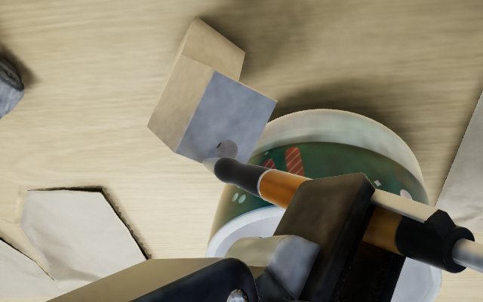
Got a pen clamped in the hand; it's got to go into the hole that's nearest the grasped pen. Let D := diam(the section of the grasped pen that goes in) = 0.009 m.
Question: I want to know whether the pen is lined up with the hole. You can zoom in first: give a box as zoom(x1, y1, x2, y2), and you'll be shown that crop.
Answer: zoom(130, 100, 260, 230)
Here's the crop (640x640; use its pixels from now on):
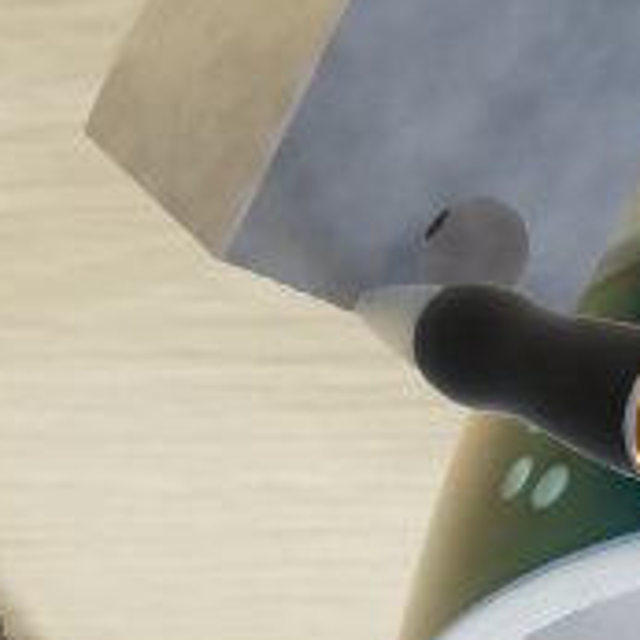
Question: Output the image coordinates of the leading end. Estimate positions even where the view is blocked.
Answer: (368, 306)
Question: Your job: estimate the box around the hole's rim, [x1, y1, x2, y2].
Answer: [420, 196, 528, 309]
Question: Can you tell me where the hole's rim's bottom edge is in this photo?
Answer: (475, 309)
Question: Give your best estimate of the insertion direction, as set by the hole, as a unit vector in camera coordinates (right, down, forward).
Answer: [-0.42, -0.29, 0.86]
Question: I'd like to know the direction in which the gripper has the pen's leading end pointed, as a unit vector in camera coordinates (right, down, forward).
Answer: [-0.49, -0.13, 0.86]
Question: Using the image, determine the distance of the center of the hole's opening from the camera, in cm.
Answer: 23.4 cm
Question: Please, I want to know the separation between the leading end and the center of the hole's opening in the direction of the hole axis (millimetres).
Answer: 1.5 mm
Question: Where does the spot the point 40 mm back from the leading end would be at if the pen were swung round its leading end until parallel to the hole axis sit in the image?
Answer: (563, 475)
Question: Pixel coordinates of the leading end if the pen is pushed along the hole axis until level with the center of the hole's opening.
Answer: (361, 300)
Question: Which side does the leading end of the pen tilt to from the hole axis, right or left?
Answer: left
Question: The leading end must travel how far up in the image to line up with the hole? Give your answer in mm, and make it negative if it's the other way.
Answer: 2.8
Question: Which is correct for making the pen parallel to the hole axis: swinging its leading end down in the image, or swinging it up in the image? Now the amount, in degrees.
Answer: up, 9°
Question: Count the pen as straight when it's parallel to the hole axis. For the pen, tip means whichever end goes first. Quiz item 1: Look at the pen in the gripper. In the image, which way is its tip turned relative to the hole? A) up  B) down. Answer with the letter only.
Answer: B
